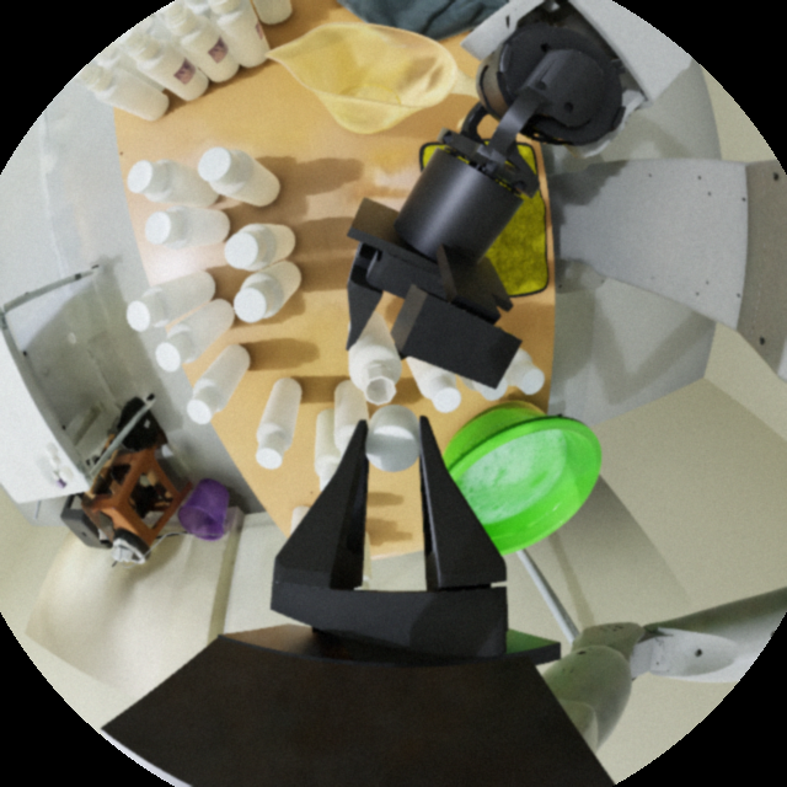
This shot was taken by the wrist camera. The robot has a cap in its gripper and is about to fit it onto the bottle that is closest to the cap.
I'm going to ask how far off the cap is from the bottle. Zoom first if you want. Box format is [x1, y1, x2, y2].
[320, 370, 450, 500]
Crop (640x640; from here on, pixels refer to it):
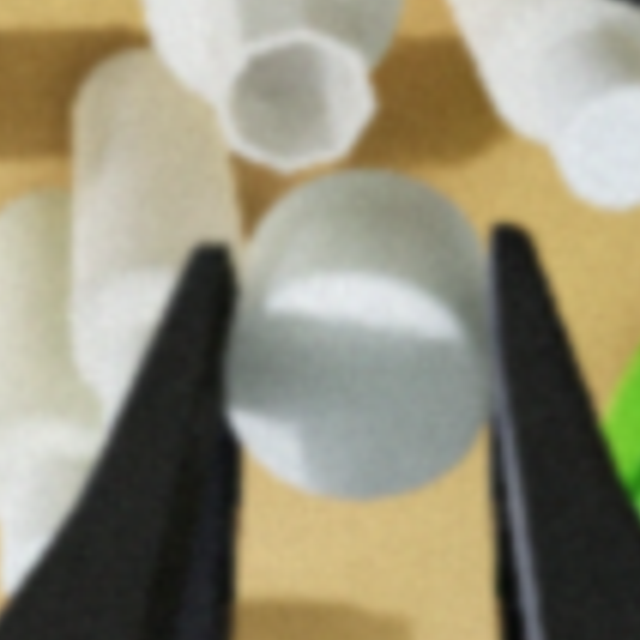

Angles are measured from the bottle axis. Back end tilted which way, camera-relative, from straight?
Toward the camera.

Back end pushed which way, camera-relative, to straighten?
Away from the camera.

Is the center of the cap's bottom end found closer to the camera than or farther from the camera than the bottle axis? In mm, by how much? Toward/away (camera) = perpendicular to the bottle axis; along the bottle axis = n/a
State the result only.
2.6 mm farther

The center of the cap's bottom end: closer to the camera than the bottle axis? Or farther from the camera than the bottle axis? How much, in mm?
2.6 mm farther

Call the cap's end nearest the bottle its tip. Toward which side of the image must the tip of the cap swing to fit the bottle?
Left

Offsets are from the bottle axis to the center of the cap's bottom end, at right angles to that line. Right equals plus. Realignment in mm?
-3.2 mm

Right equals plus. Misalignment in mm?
3.2 mm
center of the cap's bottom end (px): (366, 278)
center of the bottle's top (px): (295, 102)
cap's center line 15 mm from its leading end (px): (360, 352)
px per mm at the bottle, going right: 8.2
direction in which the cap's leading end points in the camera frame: [0.04, -0.37, 0.93]
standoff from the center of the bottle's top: 34.7 mm
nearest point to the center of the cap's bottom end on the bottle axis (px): (331, 266)
